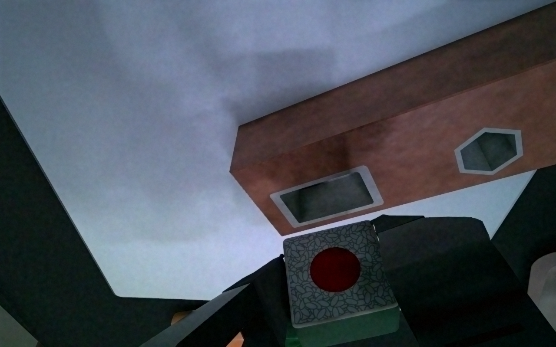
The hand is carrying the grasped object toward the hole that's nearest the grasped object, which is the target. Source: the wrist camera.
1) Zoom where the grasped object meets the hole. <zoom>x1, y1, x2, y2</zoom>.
<zoom>230, 117, 460, 347</zoom>
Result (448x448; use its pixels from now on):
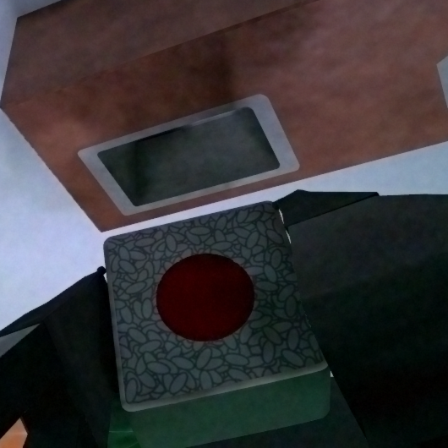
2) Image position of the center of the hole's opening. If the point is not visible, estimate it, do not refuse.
(188, 160)
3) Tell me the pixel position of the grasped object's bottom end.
(193, 243)
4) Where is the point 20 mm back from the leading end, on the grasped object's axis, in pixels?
(214, 327)
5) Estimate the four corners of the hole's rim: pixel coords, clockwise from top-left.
(94, 152), (250, 104), (281, 167), (135, 207)
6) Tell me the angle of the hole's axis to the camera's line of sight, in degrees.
48.1
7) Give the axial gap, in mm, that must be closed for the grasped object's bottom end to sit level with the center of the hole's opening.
24 mm
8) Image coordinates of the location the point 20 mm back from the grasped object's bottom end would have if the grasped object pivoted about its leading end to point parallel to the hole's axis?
(197, 327)
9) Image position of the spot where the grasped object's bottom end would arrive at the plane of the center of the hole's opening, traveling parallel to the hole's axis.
(188, 160)
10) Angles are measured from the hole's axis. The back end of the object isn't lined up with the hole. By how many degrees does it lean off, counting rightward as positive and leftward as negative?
+9.4°
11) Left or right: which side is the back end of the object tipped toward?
Right
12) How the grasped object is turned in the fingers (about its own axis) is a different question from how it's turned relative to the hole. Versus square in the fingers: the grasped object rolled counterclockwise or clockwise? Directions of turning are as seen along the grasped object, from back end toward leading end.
clockwise
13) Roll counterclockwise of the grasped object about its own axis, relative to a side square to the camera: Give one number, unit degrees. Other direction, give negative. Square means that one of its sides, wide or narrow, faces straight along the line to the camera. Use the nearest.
-0.9
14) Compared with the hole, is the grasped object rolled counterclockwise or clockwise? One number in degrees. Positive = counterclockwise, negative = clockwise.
-14.4
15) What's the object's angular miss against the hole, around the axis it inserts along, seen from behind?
14.4 degrees clockwise
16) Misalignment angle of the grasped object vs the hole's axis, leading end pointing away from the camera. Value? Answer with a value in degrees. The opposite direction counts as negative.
-1.9
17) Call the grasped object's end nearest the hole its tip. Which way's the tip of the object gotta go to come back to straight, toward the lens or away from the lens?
Away
